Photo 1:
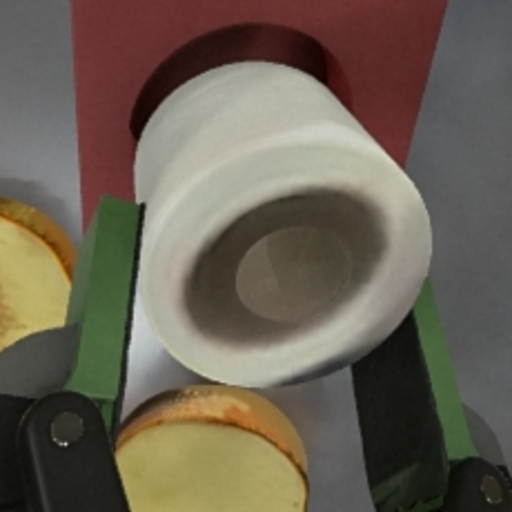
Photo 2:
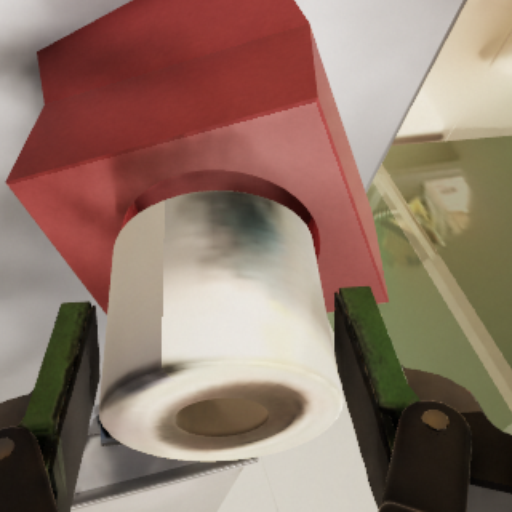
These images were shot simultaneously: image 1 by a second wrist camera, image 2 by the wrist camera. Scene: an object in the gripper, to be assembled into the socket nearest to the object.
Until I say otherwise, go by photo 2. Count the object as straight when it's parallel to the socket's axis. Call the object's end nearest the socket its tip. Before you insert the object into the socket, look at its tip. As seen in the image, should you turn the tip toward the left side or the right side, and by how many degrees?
The right side, 7 degrees
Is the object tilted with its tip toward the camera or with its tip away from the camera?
It's tilted 6° with its tip toward the camera.
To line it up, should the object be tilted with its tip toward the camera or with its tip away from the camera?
Tilt it 6° with its tip away from the camera.
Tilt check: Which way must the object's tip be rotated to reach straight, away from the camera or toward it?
The tip must be rotated 6° away from the camera.
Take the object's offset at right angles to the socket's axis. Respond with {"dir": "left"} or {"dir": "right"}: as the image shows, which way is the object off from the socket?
{"dir": "left"}
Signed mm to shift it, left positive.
-2 mm
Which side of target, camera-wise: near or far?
Near.
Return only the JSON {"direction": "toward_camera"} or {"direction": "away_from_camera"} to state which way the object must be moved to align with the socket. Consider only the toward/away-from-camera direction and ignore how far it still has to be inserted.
{"direction": "away_from_camera"}
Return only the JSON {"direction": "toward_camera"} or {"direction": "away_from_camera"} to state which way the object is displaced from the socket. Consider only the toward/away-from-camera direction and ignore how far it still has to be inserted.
{"direction": "toward_camera"}
